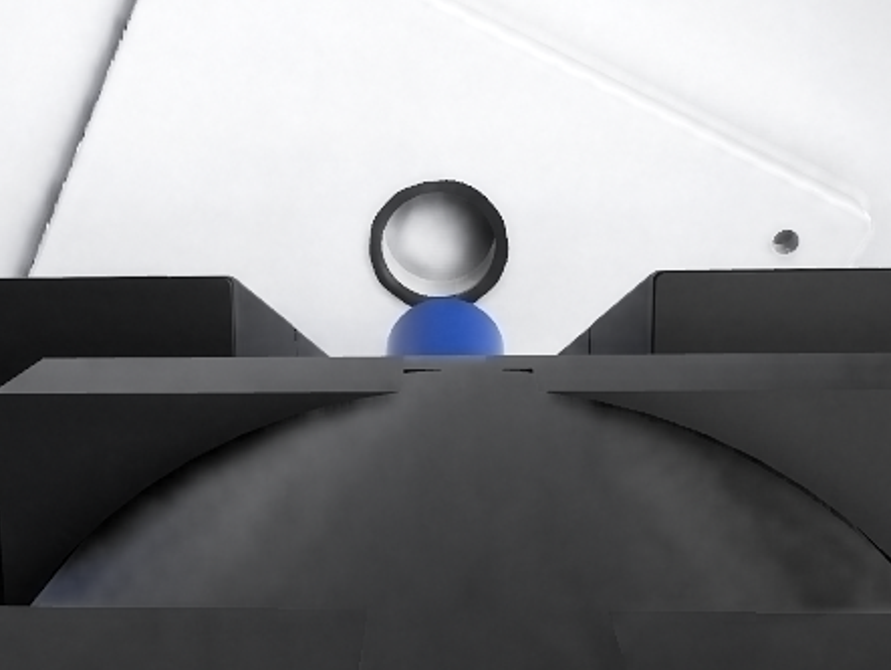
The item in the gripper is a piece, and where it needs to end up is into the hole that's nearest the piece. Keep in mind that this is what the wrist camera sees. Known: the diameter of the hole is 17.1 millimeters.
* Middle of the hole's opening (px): [438, 246]
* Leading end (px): [444, 351]
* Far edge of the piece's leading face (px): [441, 404]
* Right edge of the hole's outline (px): [495, 249]
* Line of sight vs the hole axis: 21 degrees
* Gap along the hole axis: 26 mm
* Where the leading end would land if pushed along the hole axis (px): [448, 279]
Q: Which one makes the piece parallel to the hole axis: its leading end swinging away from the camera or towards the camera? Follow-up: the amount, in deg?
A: 0 degrees
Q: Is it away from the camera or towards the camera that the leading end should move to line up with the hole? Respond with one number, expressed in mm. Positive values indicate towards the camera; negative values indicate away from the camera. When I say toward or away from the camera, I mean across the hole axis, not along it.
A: 5
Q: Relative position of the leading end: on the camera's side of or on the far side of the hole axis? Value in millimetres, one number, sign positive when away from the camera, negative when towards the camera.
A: 5
